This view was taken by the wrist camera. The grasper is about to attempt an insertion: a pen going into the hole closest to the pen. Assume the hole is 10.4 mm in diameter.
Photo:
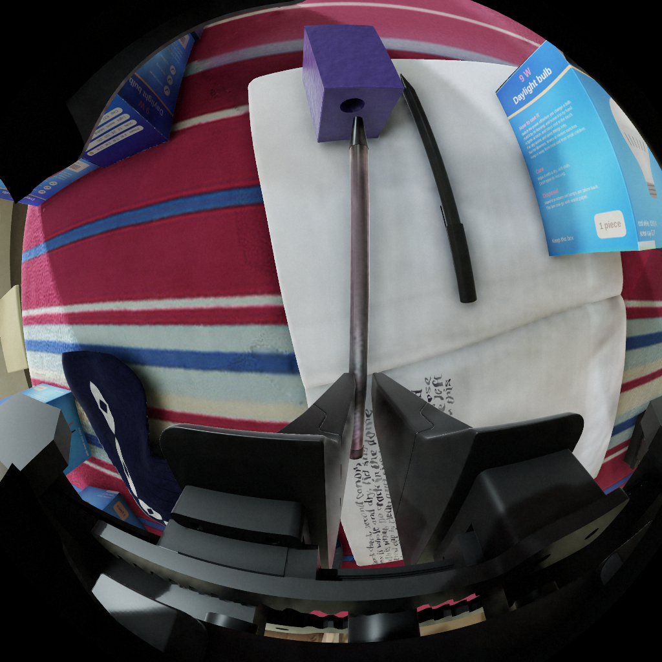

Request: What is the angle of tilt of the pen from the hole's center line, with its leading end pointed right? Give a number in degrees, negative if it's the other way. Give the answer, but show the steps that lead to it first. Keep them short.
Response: Leading end at [357, 117]
50 mm back along its center line: [360, 222]
If it were straight, that would be at [385, 221]
The difference has a component of 25.2 px left
At about 2.58 px/mm, that's 25.2 / 2.58 = 9.8 mm
Its rear end leans asin(9.8 / 50) = 11° that way, so its leading end points right
=> +11
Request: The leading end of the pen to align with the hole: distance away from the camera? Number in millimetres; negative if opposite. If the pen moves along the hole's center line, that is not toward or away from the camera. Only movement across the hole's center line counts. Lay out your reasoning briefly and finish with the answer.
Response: Leading end at [357, 117], hole at [352, 105]
Gap along the axis ≈ 3.0 mm
Pushed straight in, it lands at [356, 112]
Its miss has a component of 7.3 px farther from the camera
Scale that way ≈ 1.28 px/mm
Offset = 7.3 / 1.28 = 5.7 mm
=> -5.7
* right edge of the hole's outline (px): [364, 102]
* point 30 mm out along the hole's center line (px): [369, 163]
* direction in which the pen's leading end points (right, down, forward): [0.01, -0.99, -0.16]
